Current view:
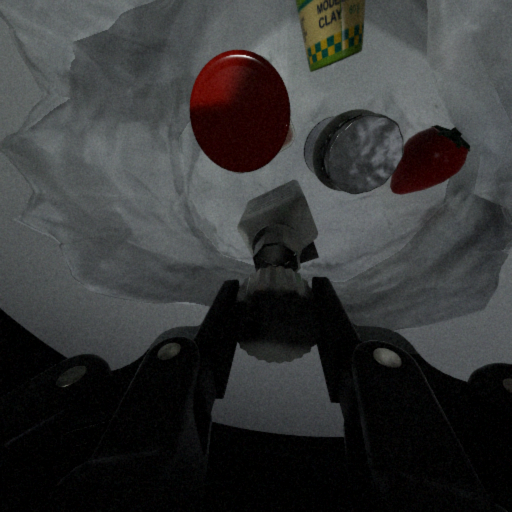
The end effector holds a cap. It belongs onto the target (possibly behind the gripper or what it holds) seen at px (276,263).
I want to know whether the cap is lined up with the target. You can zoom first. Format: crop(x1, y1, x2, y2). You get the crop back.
crop(190, 190, 340, 340)
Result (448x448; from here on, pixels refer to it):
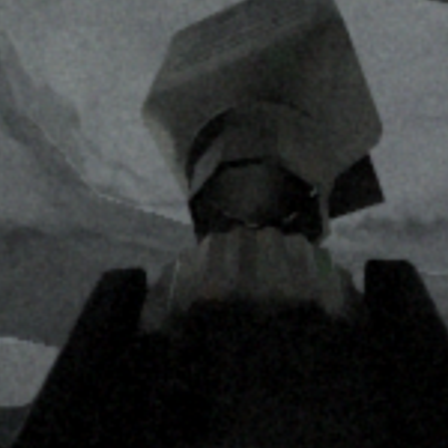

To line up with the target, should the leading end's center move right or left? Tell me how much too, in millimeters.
Right, 1 mm

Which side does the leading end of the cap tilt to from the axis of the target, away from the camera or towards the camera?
Away

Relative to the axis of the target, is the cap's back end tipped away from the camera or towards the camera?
Towards

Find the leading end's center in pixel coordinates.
(254, 330)

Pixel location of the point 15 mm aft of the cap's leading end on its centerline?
(254, 393)

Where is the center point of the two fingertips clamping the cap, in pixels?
(254, 319)

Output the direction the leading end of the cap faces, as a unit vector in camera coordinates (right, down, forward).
[0.09, -0.32, 0.94]

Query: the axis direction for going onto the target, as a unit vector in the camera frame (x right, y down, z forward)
[0.09, -0.50, 0.86]

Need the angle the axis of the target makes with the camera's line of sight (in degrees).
32°

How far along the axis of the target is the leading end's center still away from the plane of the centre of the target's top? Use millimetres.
31 mm

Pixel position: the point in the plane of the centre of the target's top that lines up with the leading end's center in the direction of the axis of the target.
(256, 218)

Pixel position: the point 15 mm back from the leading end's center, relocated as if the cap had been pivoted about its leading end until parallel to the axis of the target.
(252, 412)

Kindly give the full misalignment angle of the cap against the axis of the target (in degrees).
12°
